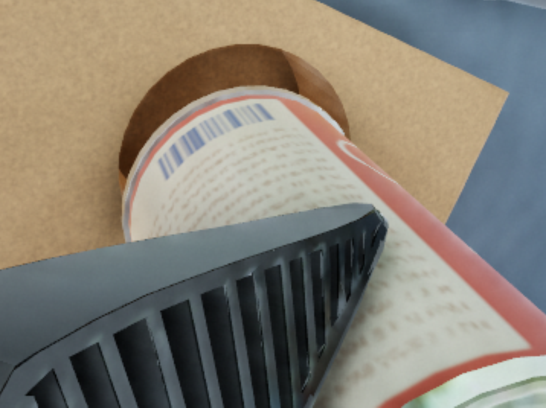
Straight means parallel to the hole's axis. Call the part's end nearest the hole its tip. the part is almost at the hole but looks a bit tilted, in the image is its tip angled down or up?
its tip is angled up.

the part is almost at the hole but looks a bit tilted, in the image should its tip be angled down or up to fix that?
its tip should be angled down.

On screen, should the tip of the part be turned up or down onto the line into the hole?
down

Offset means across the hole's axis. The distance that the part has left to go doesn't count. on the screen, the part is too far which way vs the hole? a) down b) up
a

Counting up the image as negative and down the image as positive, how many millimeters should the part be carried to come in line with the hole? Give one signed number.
-6.3 mm

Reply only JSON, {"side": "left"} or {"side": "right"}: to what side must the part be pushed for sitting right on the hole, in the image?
{"side": "right"}

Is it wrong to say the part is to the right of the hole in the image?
Yes
